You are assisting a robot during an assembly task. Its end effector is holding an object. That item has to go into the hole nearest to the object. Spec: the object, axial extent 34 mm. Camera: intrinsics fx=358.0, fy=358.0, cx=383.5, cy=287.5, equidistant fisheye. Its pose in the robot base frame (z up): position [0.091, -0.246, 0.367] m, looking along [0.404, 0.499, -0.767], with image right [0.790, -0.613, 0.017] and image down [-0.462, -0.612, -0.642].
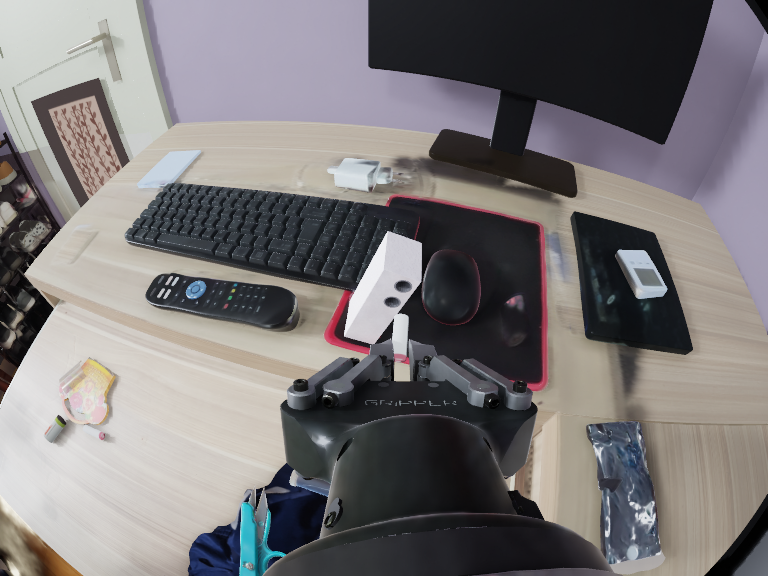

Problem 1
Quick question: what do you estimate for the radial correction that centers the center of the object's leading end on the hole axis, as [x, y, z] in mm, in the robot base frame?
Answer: [-0.1, 0.1, 0.2]
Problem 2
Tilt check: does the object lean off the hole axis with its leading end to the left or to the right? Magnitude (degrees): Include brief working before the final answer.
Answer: Leading end at (401, 315)
30 mm back along its center line: (398, 356)
If it were straight, that would be at (399, 354)
The difference has a component of 0.4 px to the left
At about 1.58 px/mm, that's 0.4 / 1.58 = 0.3 mm
Its rear end leans asin(0.3 / 30) = 1° that way, so its leading end points to the right
=> 1 deg right
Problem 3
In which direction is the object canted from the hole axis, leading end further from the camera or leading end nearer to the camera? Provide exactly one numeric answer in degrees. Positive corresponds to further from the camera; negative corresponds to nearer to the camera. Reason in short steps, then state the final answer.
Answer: If it were straight, the object would be seen about 54° from end-on
It's seen about 61° from end-on
Its rear end leans 61 - 54 = 7° further from the camera, so its leading end points nearer to the camera
=> -7
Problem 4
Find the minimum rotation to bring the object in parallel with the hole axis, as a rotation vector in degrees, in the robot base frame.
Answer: [-5, 4, 0]
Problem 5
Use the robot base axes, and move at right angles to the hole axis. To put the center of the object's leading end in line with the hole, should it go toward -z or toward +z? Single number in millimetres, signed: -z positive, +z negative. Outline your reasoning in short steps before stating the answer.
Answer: Move to the right ≈ -0.1 mm, along [0.74, -0.67, 0.02]
Move further from the camera ≈ -0.2 mm, along [0.01, -0.01, -1.00]
z: -0.1 × 0.02 + -0.2 × -1.0 = 0.2 mm
=> -0.2
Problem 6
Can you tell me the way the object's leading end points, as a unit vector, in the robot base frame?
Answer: [0.68, 0.73, 0.11]
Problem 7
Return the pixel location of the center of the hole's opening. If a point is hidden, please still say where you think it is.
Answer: (403, 286)
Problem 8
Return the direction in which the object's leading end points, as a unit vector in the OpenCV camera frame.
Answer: [0.09, -0.83, 0.55]
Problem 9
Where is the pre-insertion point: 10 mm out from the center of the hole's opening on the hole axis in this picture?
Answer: (402, 297)
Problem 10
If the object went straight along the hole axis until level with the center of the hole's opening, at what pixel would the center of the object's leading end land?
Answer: (403, 286)
